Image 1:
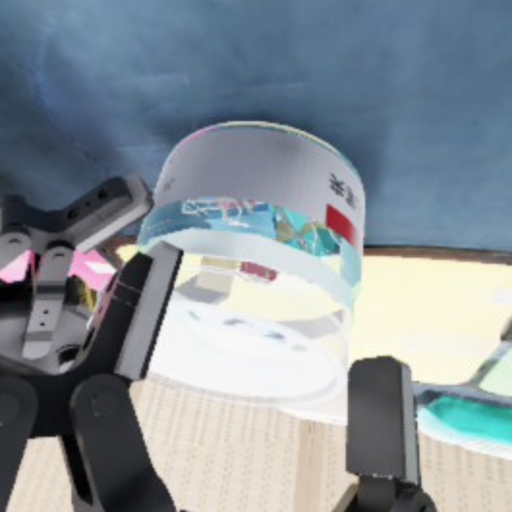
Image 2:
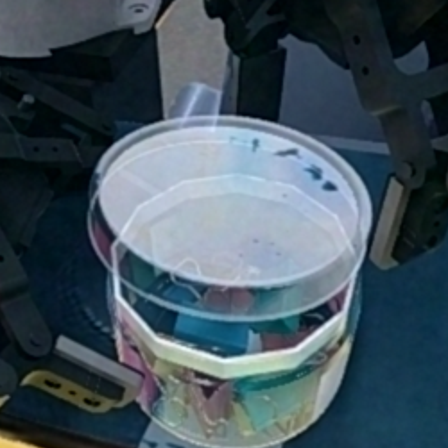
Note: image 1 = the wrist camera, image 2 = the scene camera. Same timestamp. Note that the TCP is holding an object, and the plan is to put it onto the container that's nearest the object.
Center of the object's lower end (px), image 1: [217, 332]
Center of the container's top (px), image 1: [237, 305]
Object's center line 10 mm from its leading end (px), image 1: [212, 355]
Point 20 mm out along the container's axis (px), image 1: [228, 350]
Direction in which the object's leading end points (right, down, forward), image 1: [0.20, -0.77, 0.61]
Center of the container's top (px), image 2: [233, 254]
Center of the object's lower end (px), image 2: [225, 214]
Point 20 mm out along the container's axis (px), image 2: [233, 218]
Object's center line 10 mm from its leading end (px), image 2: [228, 194]
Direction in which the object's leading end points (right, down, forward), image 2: [-0.05, 0.77, 0.63]
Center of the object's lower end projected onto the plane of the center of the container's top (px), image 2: [225, 241]
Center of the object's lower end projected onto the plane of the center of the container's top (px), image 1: [224, 298]
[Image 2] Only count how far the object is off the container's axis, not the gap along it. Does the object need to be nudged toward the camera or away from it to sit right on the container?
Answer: Toward it
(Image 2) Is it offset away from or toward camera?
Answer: Away
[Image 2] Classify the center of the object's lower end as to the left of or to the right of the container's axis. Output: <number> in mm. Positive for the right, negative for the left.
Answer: -3.0
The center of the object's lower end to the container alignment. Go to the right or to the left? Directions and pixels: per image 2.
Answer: Right
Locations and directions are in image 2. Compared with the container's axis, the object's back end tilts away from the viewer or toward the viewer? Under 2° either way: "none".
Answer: Away
